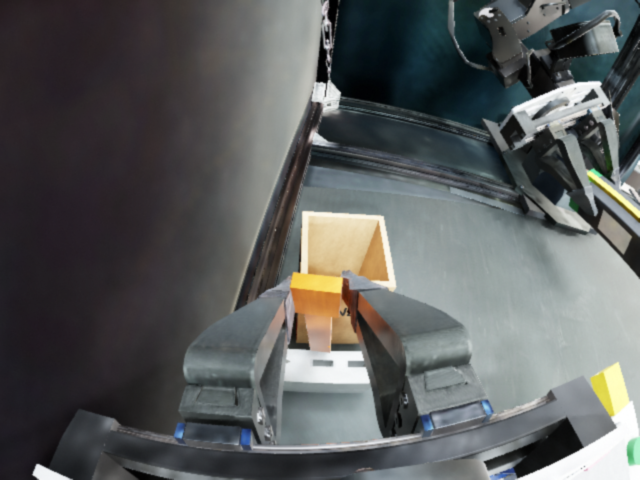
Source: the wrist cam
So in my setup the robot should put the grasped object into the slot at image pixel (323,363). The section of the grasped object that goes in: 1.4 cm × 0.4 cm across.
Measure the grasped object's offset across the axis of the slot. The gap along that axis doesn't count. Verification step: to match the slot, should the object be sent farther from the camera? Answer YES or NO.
NO
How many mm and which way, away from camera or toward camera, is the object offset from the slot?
8.1 mm away from the camera.
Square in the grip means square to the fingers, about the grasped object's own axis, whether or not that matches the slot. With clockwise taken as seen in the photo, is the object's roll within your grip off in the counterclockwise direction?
No
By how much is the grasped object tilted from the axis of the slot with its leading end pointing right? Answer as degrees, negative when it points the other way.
6
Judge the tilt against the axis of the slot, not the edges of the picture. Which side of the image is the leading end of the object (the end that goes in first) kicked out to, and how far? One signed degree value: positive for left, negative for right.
-6°
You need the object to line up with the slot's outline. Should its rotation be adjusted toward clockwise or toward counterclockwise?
It should be adjusted toward counterclockwise.
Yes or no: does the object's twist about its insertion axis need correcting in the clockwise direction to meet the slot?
No
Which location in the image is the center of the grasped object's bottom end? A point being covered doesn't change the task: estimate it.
(320, 349)
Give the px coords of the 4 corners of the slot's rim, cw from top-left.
(312, 359), (333, 360), (333, 366), (312, 366)
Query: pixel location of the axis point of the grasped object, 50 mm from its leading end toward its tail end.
(318, 322)
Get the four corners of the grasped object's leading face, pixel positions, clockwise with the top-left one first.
(311, 345), (330, 347), (330, 353), (310, 350)
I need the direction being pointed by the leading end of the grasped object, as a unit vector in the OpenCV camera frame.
[0.02, 0.62, 0.78]
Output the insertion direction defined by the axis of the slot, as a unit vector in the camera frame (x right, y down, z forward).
[-0.09, 0.61, 0.79]
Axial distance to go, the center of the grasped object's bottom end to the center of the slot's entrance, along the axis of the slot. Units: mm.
Unclear from this far: probably 0 to 12 mm. A closer look would help.
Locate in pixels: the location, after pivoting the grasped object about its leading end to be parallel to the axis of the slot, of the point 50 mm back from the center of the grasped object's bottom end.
(329, 323)
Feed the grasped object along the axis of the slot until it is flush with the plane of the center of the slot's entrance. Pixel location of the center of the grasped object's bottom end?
(320, 350)
